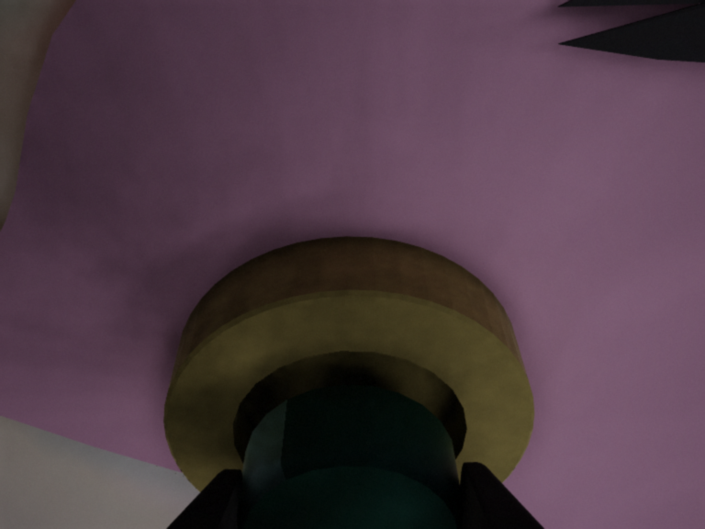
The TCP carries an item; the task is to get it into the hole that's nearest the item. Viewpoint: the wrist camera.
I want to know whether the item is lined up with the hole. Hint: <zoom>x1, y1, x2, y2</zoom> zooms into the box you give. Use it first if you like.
<zoom>160, 159, 530, 529</zoom>
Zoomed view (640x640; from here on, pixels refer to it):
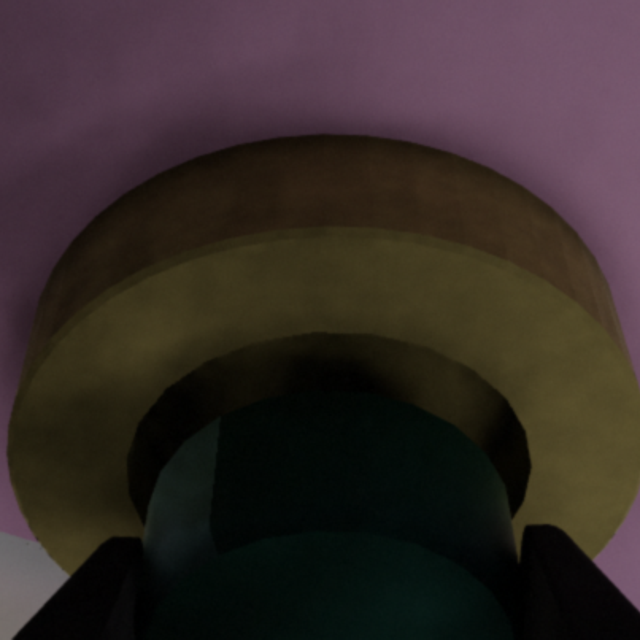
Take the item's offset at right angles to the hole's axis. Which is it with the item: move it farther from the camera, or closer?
Move it closer to the camera, 4.1 mm.
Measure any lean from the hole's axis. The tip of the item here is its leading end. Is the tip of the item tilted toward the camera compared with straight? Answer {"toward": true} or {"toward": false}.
{"toward": false}
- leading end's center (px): [329, 529]
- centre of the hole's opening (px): [329, 480]
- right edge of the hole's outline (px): [531, 474]
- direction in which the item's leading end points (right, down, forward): [-0.01, -0.52, 0.85]
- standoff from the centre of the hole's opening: 2.5 mm
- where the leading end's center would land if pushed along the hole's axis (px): [328, 508]
